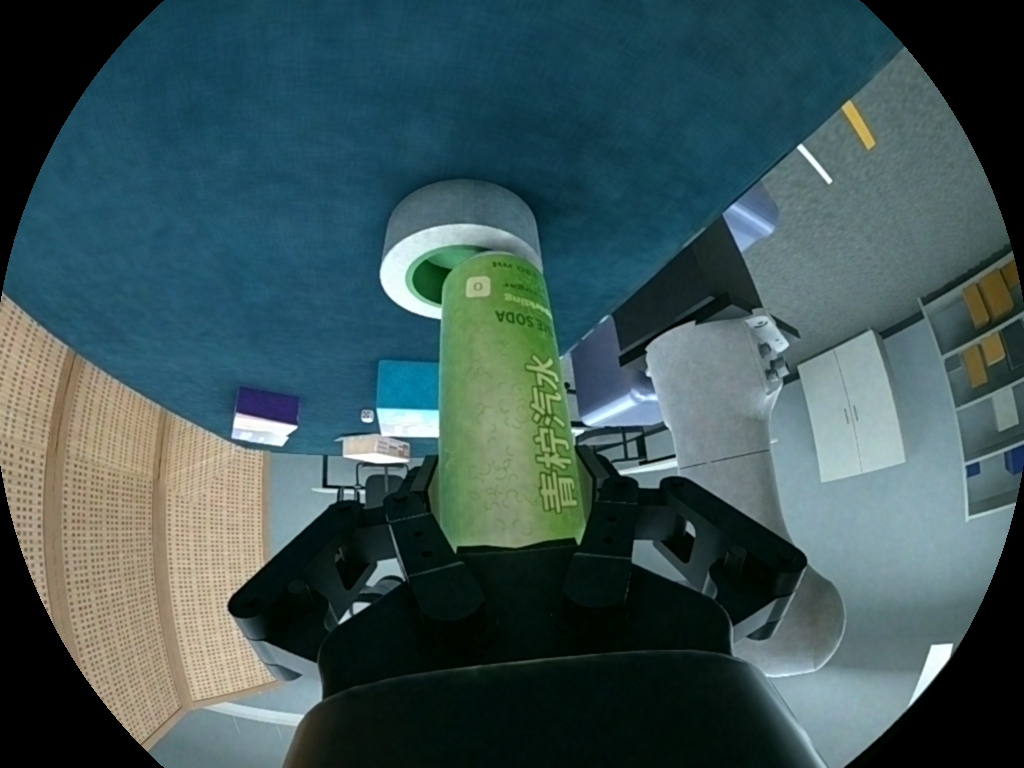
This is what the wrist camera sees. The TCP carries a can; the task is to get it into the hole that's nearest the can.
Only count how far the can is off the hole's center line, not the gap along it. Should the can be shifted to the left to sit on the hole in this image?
Yes
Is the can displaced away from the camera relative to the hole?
No
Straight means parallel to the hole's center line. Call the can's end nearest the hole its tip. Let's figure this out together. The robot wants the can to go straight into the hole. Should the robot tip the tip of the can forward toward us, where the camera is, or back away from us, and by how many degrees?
Forward toward us, 10.0 degrees.
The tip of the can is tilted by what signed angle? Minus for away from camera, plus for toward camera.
-10.0°
